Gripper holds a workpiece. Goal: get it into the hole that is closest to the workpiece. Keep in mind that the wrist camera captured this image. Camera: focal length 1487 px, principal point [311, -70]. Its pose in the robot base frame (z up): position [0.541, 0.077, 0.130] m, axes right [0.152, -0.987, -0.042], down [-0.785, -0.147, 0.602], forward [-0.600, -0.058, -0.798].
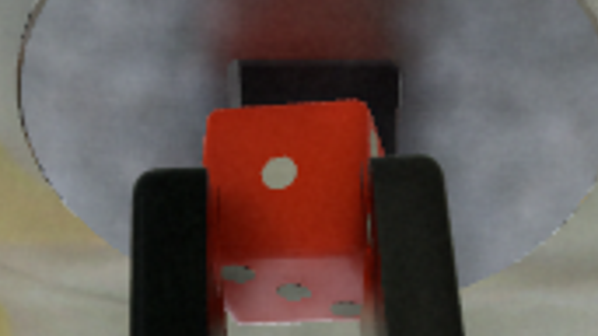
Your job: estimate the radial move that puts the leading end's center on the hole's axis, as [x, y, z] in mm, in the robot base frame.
[0.4, -1.0, 0.0]

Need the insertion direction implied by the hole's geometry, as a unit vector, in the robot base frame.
[0.00, 0.00, -1.00]

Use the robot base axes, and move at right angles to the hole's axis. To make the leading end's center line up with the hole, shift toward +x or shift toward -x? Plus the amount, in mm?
+x, 0.4 mm

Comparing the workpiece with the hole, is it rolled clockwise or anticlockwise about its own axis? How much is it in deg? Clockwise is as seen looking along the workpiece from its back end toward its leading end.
Anticlockwise, 10°

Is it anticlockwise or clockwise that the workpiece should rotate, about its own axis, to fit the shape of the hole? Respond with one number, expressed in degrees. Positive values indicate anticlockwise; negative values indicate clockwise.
-10

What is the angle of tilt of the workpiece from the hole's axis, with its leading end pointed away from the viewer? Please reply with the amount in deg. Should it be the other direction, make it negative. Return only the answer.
-15

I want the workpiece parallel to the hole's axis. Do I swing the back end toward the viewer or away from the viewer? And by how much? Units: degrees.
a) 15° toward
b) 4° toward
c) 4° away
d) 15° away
a

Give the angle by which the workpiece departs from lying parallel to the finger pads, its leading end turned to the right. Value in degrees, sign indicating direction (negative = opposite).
6

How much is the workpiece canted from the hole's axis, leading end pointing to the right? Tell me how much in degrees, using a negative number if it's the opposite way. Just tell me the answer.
0

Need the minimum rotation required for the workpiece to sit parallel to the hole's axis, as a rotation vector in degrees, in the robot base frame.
[-1, 15, 0]
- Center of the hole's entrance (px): [314, 122]
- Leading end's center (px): [303, 140]
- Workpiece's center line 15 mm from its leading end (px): [293, 286]
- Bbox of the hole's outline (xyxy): [225, 57, 401, 183]
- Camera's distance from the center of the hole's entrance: 14.5 cm
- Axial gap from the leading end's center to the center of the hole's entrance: 2.3 mm
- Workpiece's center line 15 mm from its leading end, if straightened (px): [295, 263]
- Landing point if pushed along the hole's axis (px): [304, 123]
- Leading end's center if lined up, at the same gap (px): [313, 139]
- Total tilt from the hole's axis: 15°
